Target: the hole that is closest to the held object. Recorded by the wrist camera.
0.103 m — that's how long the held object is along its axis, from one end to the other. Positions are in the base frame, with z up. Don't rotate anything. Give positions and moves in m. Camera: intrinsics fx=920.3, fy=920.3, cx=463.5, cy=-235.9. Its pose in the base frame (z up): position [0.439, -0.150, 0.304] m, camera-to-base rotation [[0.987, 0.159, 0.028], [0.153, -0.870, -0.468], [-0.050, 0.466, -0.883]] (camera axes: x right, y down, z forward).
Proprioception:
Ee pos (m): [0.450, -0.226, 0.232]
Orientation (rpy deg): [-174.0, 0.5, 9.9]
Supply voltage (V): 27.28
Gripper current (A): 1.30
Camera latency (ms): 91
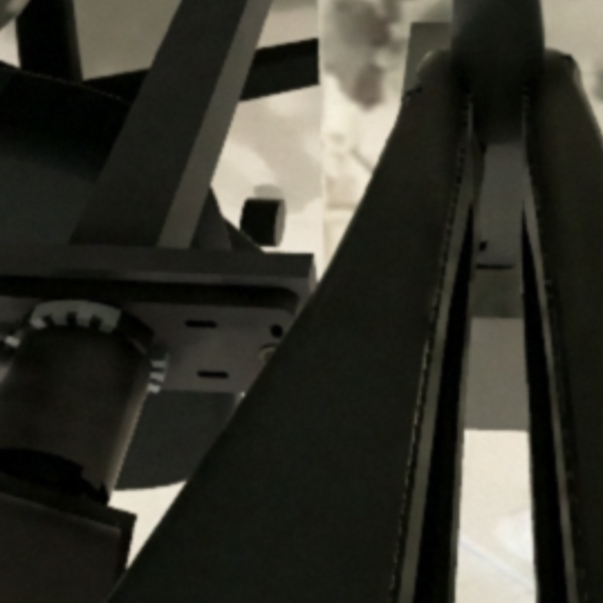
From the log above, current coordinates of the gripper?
[0.450, -0.226, 0.232]
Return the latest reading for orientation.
[-174.0, 0.5, 9.9]
